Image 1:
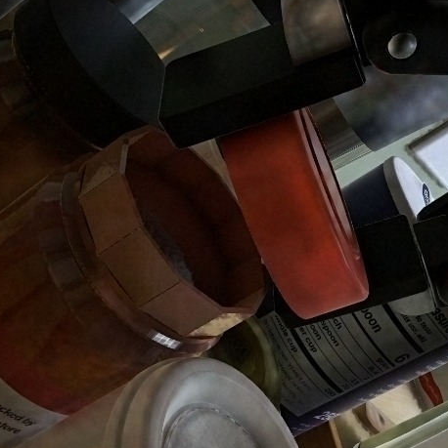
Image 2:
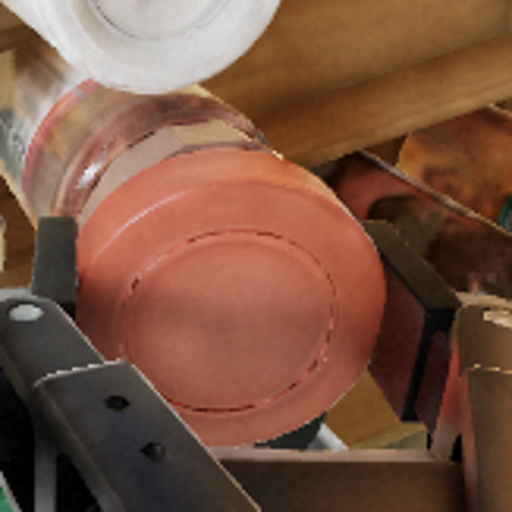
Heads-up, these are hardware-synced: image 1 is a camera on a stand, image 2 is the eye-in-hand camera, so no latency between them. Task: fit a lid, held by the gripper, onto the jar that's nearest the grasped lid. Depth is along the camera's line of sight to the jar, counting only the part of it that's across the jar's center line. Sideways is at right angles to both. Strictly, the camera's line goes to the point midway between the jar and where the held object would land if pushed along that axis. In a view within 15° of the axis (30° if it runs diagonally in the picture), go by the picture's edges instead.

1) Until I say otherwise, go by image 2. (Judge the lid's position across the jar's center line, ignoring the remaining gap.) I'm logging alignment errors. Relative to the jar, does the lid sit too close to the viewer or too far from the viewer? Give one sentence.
It sits too close to the viewer.

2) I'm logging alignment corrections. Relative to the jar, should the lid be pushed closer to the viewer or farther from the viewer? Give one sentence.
It should be pushed farther from the viewer.

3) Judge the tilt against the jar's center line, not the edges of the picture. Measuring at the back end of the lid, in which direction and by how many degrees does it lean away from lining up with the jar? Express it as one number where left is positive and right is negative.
+11°

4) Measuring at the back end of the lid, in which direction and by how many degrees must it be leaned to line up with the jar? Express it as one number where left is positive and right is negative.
-11°

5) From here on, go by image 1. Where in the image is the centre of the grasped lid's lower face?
(266, 201)

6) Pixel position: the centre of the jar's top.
(202, 217)

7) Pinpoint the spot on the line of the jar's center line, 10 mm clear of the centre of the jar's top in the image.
(236, 195)

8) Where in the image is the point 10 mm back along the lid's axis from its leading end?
(308, 185)

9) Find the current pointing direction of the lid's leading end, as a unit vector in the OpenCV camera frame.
[-0.93, 0.34, 0.11]

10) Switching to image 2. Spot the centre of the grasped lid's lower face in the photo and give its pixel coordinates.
(211, 286)

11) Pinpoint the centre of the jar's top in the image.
(204, 252)

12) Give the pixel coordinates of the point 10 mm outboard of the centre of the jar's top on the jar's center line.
(226, 275)

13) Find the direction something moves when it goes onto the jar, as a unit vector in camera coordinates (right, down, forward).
[-0.27, -0.46, 0.85]

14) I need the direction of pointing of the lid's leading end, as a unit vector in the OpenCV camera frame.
[0.00, -0.48, 0.88]

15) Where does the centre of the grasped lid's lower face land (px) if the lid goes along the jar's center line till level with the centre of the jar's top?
(181, 252)

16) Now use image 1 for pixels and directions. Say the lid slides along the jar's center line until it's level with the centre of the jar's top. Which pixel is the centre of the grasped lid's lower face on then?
(217, 232)

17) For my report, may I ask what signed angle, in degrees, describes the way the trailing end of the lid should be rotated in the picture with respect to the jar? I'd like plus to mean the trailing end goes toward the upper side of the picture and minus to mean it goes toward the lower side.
+12°

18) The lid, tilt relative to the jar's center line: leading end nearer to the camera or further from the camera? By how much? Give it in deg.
Nearer, 9 deg
